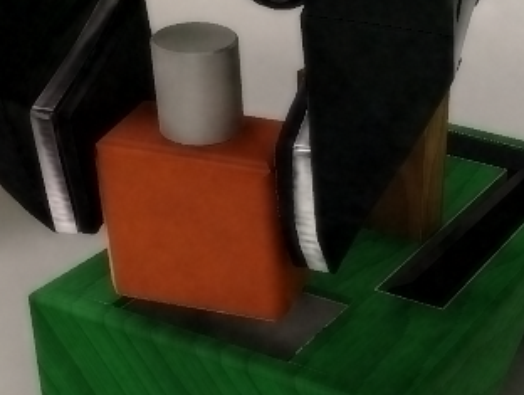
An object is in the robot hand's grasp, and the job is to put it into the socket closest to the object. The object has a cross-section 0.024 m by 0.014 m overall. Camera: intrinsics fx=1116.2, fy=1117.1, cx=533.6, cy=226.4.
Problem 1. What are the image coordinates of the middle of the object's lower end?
(216, 287)
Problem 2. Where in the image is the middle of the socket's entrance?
(235, 302)
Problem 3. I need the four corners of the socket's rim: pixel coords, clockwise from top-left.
(115, 304), (192, 253), (351, 300), (286, 358)
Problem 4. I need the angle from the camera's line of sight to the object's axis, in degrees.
55°
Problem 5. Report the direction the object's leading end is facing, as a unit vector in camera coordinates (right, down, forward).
[-0.08, 0.85, 0.53]
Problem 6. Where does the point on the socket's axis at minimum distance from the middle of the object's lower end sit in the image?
(235, 284)
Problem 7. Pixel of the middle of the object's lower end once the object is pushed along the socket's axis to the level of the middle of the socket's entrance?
(217, 305)
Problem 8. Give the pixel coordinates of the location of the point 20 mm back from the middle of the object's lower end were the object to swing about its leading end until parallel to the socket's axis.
(210, 151)
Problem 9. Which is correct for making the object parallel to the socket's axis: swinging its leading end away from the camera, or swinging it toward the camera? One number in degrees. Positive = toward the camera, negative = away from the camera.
+4
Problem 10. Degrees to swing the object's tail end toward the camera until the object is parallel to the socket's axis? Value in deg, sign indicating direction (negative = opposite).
-4
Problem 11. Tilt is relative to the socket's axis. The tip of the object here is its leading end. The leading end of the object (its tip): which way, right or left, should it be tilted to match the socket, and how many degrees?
Left, 2°
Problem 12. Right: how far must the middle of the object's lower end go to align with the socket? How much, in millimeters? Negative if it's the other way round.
+2.5
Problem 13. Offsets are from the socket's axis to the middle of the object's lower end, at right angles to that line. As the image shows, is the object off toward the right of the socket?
No
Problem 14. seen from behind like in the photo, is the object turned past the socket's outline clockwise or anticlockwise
anticlockwise
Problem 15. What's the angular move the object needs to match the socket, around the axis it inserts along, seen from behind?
12 degrees clockwise
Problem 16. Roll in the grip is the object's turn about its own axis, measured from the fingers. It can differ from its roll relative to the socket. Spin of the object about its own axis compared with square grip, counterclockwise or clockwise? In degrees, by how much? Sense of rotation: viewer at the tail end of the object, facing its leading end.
Clockwise, 1°
